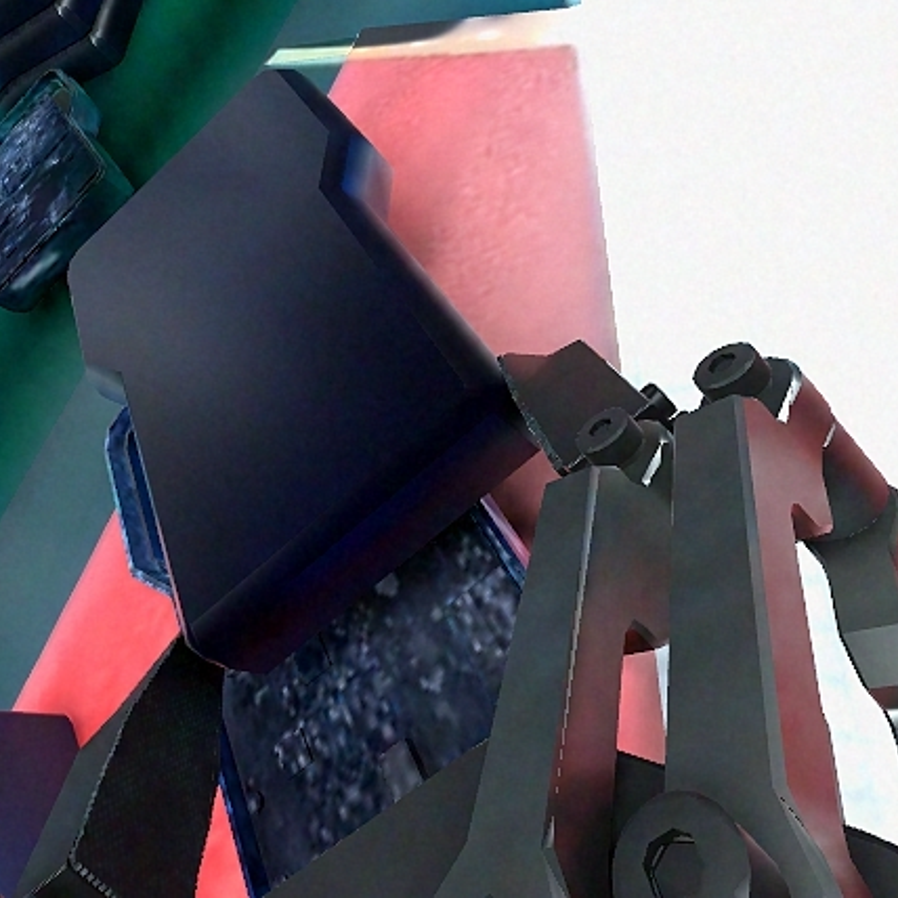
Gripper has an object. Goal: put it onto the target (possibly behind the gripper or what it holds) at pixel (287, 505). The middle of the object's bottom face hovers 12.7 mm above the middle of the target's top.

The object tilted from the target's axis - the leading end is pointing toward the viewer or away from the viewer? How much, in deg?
toward, 1°
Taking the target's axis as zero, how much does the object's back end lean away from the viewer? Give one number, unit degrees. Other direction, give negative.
1
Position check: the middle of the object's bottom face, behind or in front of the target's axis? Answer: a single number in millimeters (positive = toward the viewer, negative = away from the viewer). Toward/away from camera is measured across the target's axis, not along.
-18.6
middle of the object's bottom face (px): [282, 333]
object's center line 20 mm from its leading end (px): [232, 299]
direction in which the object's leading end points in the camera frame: [0.54, 0.46, 0.70]
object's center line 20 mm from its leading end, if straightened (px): [233, 300]
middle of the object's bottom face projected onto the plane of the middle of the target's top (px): [310, 352]
